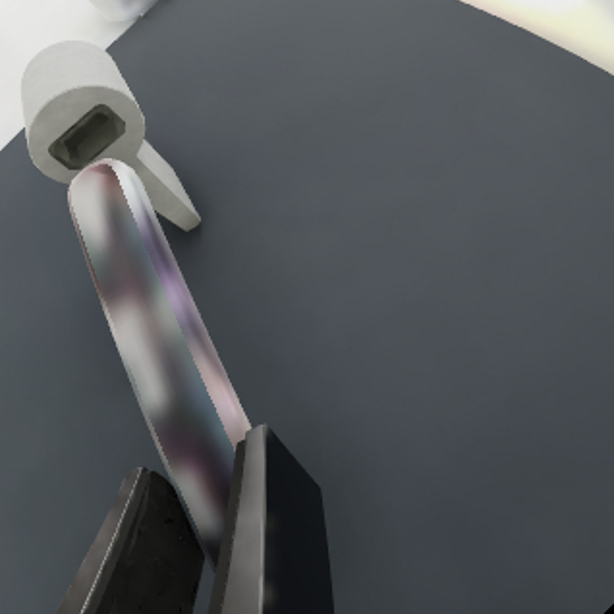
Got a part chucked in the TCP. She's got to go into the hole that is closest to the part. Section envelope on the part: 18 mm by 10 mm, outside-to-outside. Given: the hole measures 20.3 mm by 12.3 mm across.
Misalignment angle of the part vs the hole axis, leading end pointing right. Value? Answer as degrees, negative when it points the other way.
-1
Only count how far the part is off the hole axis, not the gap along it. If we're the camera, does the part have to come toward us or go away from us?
away from us
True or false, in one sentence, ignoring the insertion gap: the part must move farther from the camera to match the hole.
True, it must move farther from the camera.
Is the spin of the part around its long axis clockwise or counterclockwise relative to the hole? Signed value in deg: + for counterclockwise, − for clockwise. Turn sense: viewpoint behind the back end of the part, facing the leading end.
0
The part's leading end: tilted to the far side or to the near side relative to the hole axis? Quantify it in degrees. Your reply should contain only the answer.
Near side, 18°
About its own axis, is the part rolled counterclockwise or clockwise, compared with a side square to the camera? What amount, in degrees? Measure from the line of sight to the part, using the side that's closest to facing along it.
Counterclockwise, 26°
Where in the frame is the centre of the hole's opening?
(87, 139)
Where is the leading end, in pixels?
(95, 170)
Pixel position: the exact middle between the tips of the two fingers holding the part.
(223, 487)
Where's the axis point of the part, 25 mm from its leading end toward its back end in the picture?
(128, 256)
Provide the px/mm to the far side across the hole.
2.7
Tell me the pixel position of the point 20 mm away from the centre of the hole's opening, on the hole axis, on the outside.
(101, 179)
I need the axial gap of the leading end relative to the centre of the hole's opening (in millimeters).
24.3 mm
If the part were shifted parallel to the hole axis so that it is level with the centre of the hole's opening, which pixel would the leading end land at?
(79, 120)
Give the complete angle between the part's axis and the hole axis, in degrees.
19°
